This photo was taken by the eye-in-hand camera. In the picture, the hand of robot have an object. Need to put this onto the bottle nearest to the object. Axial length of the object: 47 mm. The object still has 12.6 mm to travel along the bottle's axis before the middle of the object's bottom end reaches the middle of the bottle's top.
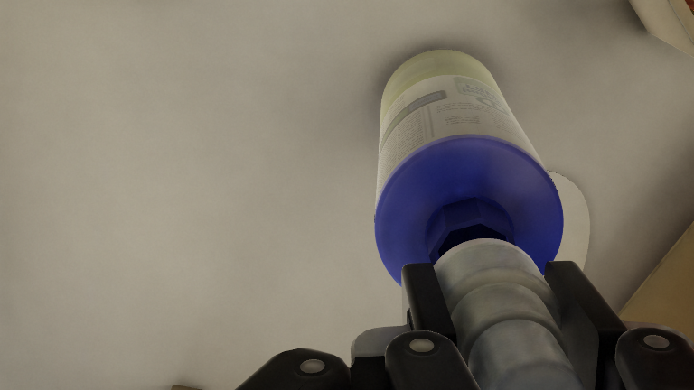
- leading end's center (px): [482, 294]
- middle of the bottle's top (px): [474, 259]
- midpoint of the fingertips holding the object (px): [485, 300]
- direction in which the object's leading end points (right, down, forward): [-0.01, -0.28, 0.96]
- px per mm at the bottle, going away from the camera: 3.6
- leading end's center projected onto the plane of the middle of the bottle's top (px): [476, 268]
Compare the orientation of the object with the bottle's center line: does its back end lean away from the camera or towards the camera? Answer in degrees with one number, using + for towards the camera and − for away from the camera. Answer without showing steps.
+4.8
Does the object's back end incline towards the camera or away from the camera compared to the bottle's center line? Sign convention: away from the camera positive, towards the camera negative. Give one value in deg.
-4.8
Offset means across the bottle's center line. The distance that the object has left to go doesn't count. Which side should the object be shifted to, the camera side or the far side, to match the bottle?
The camera side, 2.5 mm.
